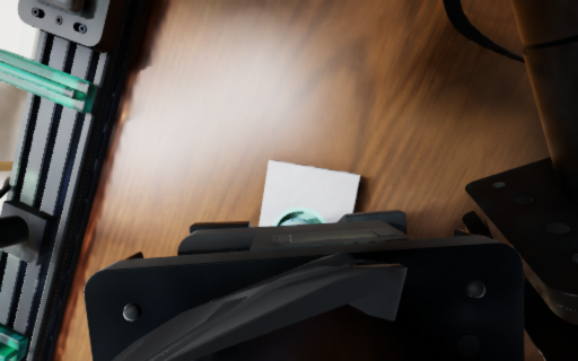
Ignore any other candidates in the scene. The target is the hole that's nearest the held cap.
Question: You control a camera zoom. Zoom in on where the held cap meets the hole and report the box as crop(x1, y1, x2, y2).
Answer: crop(260, 160, 380, 280)
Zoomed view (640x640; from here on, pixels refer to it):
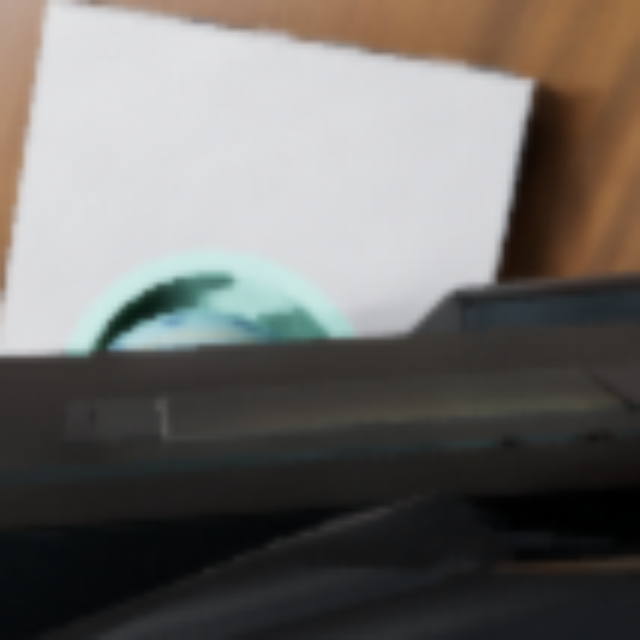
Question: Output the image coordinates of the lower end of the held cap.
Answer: (201, 434)
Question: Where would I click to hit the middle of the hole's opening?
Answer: (214, 409)
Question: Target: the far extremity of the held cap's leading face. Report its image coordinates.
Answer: (176, 556)
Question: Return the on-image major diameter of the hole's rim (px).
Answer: 277 px
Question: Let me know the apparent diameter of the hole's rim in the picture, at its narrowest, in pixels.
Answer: 264 px
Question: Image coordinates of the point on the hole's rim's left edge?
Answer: (81, 377)
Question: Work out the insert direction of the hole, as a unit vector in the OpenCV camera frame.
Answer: [0.12, -0.10, 0.99]
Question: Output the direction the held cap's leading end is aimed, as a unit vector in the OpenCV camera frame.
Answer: [0.01, -0.10, 1.00]
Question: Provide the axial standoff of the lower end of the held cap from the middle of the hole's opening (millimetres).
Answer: 4.1 mm
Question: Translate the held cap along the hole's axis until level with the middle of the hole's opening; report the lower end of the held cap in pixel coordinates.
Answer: (204, 423)
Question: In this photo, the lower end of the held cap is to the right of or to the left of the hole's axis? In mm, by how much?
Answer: left, 1.0 mm
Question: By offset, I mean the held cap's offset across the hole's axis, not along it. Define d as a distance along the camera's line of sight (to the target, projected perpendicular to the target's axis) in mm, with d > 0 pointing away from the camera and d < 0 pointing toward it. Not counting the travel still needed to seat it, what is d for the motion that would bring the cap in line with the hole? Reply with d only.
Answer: -2.2
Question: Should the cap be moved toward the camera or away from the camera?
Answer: toward the camera
